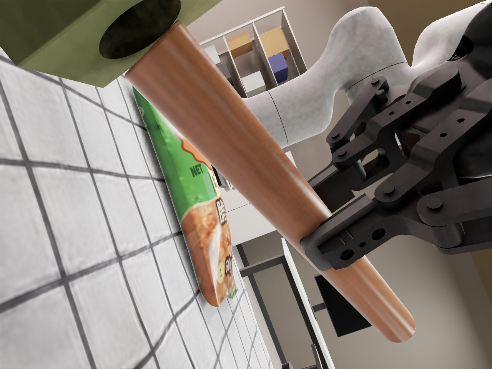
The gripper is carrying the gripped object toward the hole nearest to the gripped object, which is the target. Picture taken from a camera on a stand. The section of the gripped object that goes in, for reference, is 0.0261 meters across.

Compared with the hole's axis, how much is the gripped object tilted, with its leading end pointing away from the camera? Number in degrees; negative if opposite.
-18

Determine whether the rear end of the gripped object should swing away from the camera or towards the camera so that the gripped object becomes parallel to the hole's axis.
towards
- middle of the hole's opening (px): (141, 29)
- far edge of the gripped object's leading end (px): (149, 47)
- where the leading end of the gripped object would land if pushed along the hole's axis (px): (141, 34)
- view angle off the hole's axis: 69 degrees

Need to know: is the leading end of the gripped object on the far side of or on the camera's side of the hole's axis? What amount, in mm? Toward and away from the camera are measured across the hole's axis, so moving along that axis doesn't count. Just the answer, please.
3.1 mm to the far side

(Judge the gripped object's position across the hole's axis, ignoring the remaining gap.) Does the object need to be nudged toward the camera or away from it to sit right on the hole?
Toward it
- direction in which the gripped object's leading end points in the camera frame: [-0.60, -0.63, -0.50]
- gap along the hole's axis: 4.3 mm
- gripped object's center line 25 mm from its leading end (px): (202, 105)

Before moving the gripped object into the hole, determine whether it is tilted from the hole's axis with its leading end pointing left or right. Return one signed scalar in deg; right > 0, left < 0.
-8

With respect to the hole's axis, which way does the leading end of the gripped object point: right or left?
left
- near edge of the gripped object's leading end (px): (151, 45)
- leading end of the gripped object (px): (150, 46)
